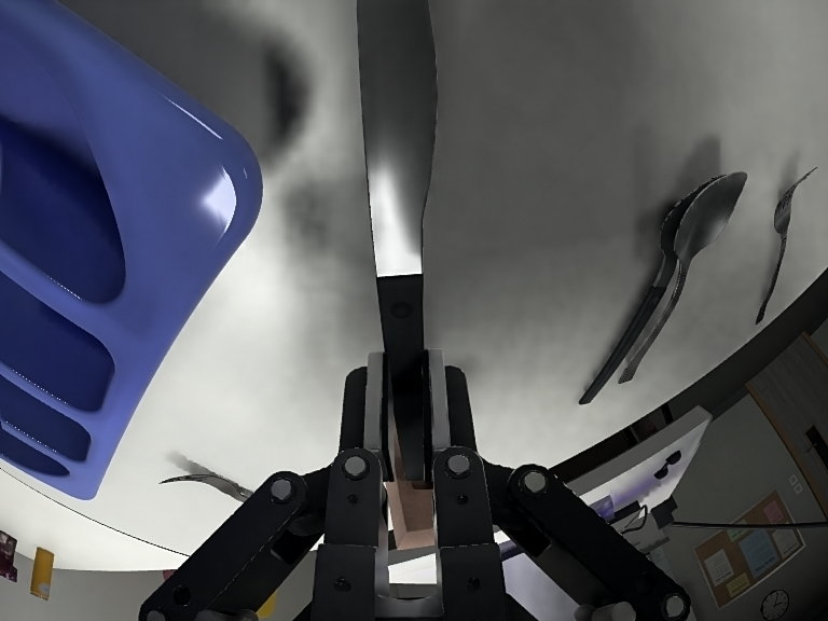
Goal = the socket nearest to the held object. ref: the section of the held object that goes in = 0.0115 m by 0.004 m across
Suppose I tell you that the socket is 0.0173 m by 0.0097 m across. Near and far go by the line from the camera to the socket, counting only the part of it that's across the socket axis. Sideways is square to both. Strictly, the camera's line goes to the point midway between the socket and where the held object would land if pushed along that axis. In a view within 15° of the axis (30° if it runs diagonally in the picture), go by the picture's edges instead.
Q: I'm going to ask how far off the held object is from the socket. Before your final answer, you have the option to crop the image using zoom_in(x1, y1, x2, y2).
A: zoom_in(370, 420, 480, 530)
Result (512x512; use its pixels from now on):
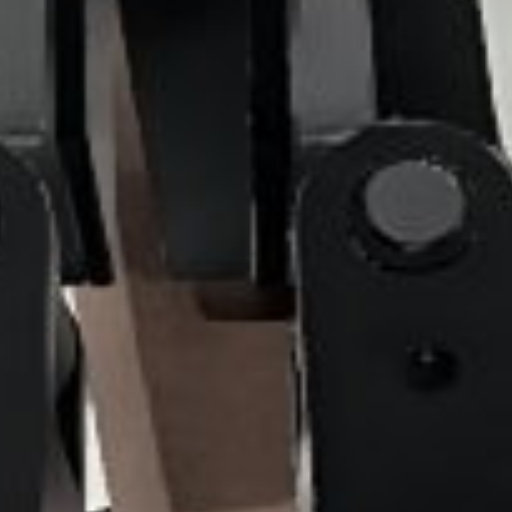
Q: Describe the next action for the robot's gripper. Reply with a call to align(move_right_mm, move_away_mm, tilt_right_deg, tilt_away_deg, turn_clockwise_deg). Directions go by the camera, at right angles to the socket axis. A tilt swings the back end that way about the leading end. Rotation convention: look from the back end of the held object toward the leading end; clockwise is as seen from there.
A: align(6.0, 3.1, 11, 0, -7)
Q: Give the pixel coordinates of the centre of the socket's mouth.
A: (271, 280)
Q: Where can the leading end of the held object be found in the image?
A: (214, 272)
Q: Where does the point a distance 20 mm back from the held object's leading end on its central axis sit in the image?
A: (206, 175)
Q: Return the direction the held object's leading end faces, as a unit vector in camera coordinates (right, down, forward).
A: [0.04, 0.82, 0.58]
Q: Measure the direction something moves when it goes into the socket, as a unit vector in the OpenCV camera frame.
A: [-0.15, 0.77, 0.62]
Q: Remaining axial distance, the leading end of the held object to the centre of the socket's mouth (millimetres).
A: 3.1 mm
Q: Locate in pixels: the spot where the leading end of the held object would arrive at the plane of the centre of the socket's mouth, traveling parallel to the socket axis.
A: (209, 284)
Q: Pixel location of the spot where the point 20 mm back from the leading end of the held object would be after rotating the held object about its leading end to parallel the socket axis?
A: (246, 187)
